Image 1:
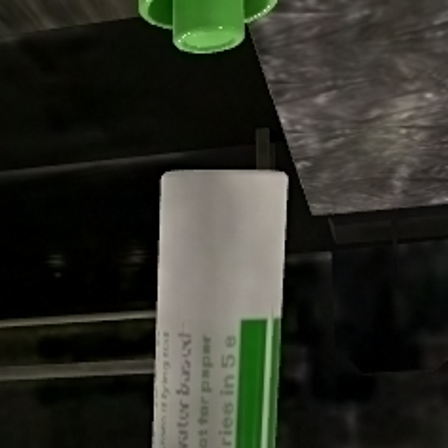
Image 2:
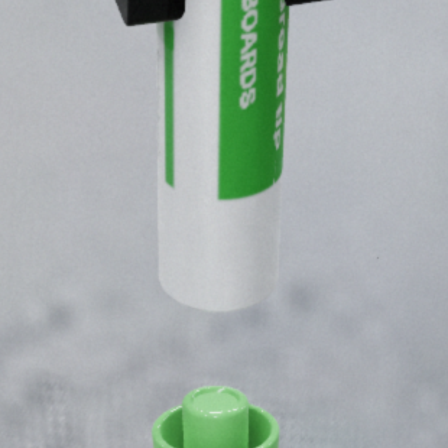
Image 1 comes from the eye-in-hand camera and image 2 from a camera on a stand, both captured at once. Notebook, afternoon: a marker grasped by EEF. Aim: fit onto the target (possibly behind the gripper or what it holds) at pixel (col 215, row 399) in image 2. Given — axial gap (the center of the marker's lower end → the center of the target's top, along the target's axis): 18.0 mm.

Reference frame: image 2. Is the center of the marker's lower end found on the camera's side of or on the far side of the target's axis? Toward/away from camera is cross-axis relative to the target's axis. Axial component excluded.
Far side
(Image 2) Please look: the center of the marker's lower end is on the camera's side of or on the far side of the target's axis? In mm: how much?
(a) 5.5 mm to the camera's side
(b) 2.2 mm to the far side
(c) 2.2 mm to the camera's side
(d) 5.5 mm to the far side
b
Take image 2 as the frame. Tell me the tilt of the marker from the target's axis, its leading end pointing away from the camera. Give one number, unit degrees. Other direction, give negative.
11
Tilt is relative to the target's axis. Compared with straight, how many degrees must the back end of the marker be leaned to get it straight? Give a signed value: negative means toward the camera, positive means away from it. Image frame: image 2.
+11°
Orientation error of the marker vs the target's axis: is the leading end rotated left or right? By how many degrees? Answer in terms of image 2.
Left, 1°
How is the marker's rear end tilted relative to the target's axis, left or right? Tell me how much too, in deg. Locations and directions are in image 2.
Right, 1°
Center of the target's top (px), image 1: (208, 42)
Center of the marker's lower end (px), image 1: (224, 172)
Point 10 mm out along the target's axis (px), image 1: (210, 116)
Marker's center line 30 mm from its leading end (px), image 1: (215, 393)
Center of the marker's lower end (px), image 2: (218, 279)
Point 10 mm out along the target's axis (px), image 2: (214, 337)
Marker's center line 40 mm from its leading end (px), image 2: (222, 27)
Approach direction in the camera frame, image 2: [0.01, 0.86, 0.51]
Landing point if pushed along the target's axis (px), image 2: (219, 392)
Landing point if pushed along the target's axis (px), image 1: (220, 37)
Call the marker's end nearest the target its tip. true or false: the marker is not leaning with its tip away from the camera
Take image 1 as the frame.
true
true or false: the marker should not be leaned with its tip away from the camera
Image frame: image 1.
false
